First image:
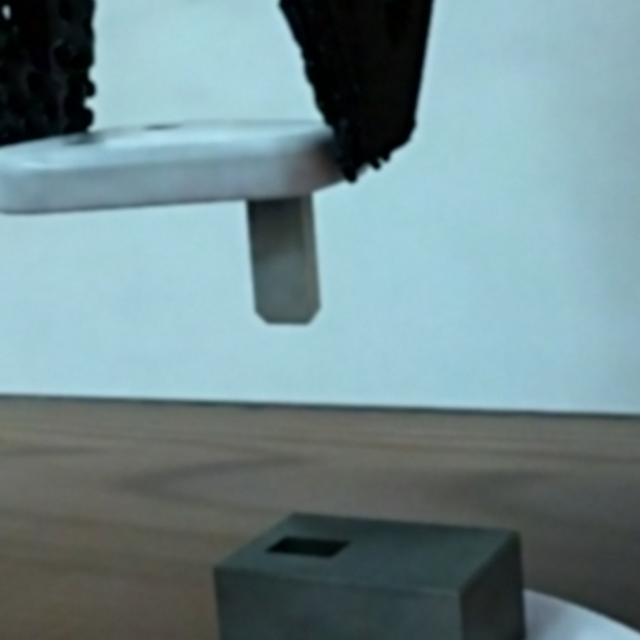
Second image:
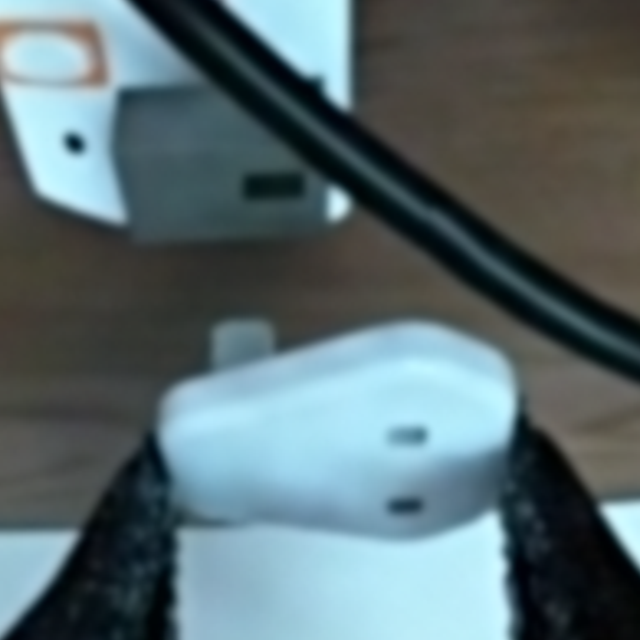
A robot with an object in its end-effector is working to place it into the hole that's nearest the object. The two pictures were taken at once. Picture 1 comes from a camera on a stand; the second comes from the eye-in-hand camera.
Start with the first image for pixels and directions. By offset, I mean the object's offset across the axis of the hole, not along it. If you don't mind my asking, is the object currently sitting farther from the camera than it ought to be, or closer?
closer

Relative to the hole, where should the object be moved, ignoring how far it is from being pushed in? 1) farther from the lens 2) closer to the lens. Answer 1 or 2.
1

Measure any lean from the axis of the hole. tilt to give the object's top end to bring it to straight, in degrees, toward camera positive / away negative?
-3°

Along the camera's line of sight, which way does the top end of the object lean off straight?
Toward the camera
